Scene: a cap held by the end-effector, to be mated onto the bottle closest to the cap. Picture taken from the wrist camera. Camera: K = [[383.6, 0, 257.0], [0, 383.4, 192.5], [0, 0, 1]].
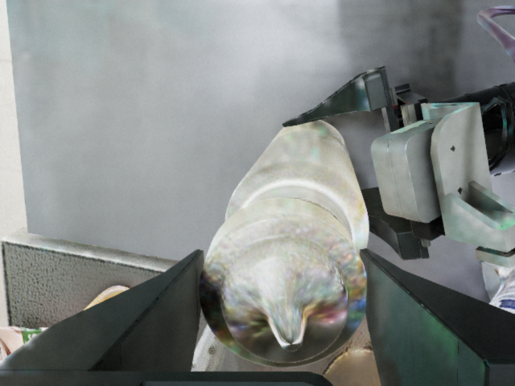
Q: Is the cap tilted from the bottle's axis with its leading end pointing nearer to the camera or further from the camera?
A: further
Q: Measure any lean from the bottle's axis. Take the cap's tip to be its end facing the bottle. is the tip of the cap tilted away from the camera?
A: yes
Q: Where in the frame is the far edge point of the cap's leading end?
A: (269, 334)
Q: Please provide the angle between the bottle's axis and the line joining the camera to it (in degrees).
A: 26°
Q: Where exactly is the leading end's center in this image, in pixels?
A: (281, 269)
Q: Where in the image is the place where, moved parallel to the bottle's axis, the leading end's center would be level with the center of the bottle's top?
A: (284, 253)
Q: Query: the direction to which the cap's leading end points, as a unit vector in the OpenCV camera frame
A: [0.03, -0.25, 0.97]
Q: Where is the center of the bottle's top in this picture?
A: (290, 254)
